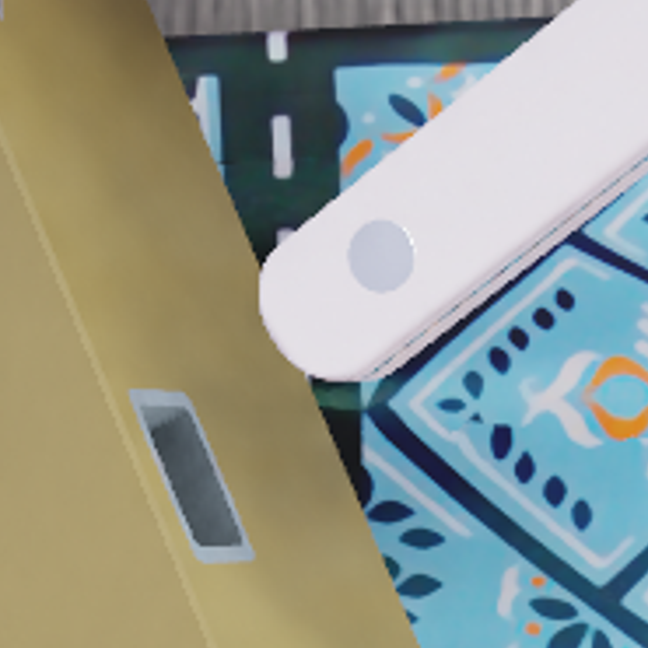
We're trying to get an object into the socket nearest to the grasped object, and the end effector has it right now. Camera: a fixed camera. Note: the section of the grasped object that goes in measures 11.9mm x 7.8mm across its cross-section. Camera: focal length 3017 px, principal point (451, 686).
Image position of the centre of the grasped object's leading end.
(293, 343)

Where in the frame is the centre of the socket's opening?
(192, 475)

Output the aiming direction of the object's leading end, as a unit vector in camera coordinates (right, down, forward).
[-0.75, 0.54, 0.37]

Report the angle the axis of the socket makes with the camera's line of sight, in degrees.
64.5°

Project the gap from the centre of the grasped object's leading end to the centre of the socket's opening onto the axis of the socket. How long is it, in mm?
14.1 mm

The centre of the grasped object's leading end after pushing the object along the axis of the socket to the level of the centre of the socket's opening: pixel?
(150, 422)

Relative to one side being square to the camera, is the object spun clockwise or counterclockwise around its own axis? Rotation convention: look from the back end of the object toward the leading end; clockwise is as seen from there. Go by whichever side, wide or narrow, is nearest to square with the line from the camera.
clockwise

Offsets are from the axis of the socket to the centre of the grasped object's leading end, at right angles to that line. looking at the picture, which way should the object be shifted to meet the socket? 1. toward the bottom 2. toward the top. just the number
1

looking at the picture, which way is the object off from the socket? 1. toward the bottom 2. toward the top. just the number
2

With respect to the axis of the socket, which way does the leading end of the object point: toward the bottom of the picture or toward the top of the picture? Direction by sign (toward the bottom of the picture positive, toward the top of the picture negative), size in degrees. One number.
9.2
